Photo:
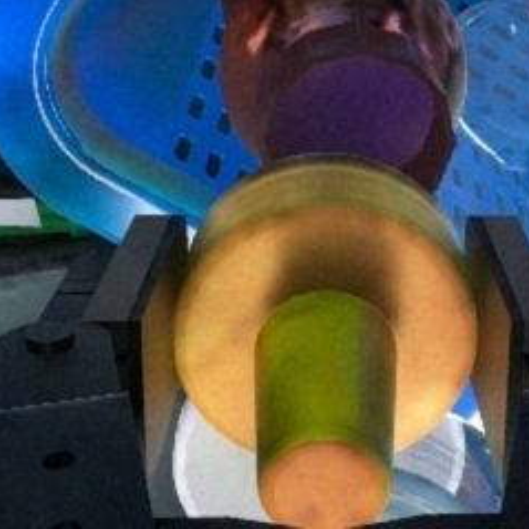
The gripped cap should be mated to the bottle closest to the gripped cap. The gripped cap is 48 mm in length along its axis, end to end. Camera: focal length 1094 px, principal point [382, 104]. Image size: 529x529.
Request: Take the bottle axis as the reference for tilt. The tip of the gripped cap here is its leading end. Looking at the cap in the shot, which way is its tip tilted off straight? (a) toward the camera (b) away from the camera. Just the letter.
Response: b
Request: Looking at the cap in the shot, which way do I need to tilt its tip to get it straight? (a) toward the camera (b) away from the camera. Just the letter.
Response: a
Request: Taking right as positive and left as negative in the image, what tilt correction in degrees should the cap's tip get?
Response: -3.0°
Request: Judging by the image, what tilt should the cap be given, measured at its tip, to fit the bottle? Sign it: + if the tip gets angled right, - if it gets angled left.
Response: -3.0°
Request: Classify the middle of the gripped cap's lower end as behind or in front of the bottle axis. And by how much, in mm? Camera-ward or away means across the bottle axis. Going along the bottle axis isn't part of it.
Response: Behind, 5.4 mm
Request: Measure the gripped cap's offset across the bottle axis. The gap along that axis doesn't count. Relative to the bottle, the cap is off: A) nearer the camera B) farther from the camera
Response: B
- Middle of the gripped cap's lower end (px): [326, 275]
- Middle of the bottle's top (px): [356, 141]
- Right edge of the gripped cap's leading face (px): [462, 257]
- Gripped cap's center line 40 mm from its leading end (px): [325, 447]
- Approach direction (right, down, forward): [-0.10, -0.36, 0.93]
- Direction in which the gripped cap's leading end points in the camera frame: [-0.05, -0.34, 0.94]
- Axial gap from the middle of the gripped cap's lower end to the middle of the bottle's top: 34.9 mm
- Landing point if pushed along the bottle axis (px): [316, 176]
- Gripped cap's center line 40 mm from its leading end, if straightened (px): [344, 453]
